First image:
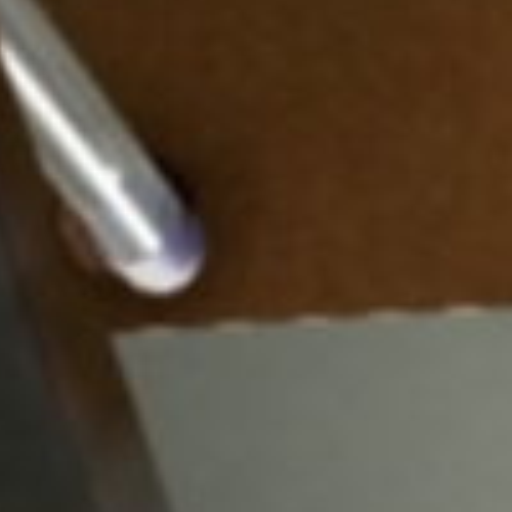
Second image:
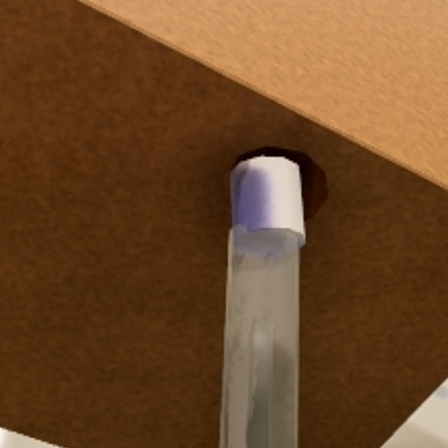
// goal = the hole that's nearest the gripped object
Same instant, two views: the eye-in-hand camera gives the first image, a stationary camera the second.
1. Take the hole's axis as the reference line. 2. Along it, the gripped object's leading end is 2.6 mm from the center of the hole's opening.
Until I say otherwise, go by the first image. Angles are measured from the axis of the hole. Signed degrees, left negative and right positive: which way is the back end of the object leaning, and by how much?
-13°
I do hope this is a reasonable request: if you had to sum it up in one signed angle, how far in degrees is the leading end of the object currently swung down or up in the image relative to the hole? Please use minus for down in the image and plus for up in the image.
-20°
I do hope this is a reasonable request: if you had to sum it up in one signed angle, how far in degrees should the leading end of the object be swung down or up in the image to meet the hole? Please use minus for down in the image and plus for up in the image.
+20°
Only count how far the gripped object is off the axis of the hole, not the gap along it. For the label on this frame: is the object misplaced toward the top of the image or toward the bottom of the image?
Bottom
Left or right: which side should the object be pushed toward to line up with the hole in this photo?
left
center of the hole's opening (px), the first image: (128, 215)
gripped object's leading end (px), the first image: (162, 249)
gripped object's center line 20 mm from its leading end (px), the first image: (105, 176)
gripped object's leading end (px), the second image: (265, 171)
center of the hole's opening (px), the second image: (276, 187)
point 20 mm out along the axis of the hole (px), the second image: (272, 302)
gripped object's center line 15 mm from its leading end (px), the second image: (262, 292)
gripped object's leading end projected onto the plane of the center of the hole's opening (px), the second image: (266, 158)
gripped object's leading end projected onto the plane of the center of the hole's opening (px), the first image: (163, 247)
